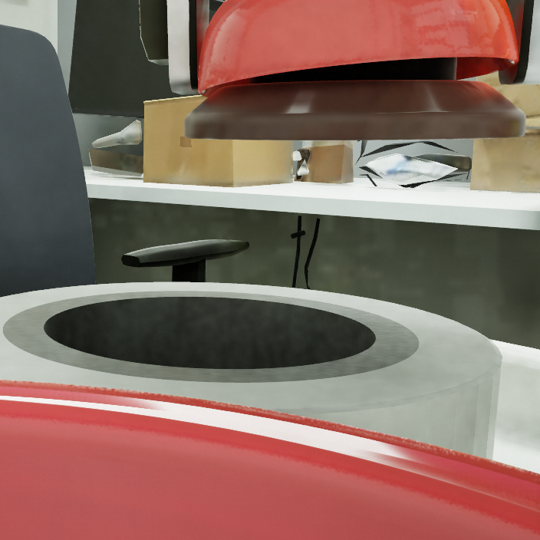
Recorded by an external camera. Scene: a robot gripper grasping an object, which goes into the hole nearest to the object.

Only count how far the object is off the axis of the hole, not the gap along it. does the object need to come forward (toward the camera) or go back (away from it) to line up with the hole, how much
forward, 5.0 mm

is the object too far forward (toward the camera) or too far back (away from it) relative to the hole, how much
too far back, 5.0 mm

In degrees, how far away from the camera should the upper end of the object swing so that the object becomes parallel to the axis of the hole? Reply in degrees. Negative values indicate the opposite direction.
+1

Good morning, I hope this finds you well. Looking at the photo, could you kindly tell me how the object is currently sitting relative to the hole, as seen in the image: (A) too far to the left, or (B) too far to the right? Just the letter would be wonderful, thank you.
B

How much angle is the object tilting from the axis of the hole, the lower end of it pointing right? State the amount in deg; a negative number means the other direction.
+1
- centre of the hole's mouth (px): [207, 326]
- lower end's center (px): [347, 136]
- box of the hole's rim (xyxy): [44, 296, 375, 368]
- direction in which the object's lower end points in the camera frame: [0.01, 0.98, 0.20]
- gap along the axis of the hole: 43.4 mm
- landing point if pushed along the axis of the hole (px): [336, 327]
